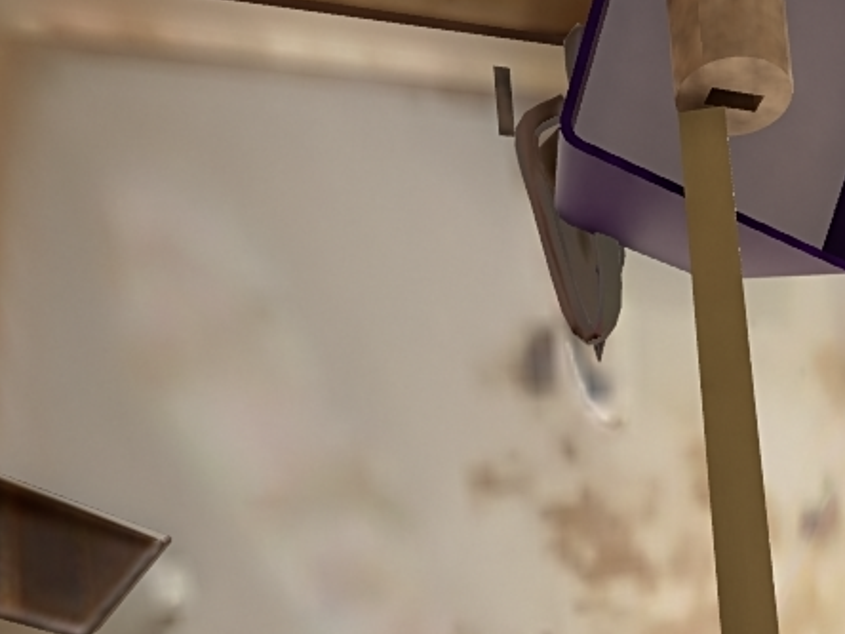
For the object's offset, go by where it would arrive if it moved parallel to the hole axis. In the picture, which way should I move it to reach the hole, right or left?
right
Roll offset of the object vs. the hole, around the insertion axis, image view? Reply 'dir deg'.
ccw 24
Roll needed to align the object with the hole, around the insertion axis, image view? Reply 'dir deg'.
cw 24
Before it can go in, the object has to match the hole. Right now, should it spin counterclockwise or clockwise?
clockwise
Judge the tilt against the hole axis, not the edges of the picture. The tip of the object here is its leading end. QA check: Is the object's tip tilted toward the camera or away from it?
The tip is tilted 9° away from the camera.
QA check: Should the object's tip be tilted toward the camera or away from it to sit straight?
The tip should be tilted 9° toward the camera.
